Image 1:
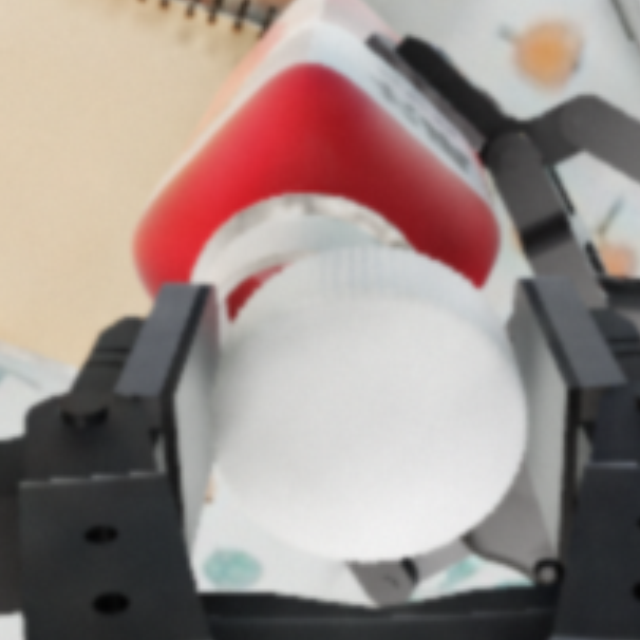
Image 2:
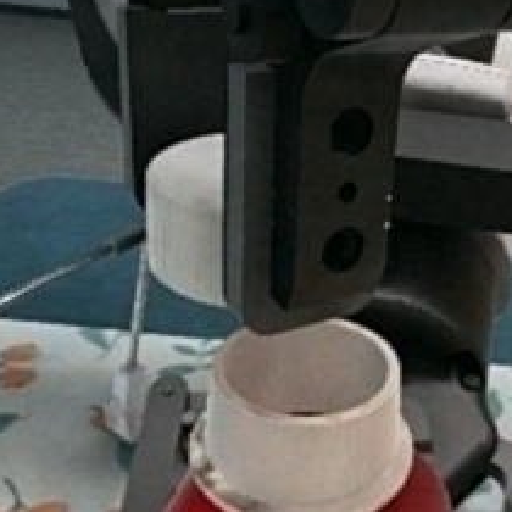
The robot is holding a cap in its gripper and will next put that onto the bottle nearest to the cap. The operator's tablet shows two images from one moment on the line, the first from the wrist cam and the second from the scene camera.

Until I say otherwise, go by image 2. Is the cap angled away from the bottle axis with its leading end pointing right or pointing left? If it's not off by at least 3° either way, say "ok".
ok

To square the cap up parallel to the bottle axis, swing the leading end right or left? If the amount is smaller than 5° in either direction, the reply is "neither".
neither

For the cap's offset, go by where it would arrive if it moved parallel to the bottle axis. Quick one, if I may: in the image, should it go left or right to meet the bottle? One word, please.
right

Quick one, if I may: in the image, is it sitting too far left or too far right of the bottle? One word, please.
left

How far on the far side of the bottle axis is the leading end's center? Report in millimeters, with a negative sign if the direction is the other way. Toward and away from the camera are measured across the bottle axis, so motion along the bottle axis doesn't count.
6.8
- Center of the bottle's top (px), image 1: (303, 351)
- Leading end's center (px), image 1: (367, 381)
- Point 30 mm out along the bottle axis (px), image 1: (294, 445)
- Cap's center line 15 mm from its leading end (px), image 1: (368, 431)
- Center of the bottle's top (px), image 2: (307, 362)
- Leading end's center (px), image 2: (269, 253)
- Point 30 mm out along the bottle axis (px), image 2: (316, 204)
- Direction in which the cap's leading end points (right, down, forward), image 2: [-0.08, 0.94, 0.34]
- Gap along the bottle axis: 17.6 mm
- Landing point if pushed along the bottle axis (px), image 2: (266, 340)
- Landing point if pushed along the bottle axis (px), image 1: (366, 331)
